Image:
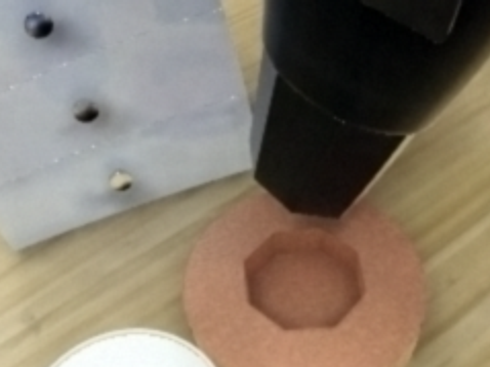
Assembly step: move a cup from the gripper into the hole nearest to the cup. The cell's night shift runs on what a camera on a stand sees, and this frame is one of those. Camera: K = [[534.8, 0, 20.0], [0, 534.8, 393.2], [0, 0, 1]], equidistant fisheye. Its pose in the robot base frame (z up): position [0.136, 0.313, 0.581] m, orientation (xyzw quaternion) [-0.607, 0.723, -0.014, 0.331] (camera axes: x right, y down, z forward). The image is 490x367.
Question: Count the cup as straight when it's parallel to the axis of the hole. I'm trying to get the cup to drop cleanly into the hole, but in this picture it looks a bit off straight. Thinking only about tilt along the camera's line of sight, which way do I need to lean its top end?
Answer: Away from the camera
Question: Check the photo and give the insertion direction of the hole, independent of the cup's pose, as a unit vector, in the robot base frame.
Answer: [0.00, 0.00, -1.00]
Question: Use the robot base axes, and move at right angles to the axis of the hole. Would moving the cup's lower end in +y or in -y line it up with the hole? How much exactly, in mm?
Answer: 13 mm +y
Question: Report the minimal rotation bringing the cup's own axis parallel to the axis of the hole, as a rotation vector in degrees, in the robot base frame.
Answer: [-16, 17, 0]
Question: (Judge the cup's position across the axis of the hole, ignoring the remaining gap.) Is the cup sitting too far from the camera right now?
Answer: Yes
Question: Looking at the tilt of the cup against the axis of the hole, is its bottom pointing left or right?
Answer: Left
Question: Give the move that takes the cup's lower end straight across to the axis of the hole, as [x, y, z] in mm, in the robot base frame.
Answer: [-21.1, 13.3, 0.0]
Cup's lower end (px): (307, 166)
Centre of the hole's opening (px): (303, 275)
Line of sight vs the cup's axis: 42 degrees
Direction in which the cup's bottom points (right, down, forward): [0.17, 0.21, 0.96]
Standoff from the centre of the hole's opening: 44 mm
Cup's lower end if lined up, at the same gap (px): (297, 208)
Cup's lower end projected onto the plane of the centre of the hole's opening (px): (313, 235)
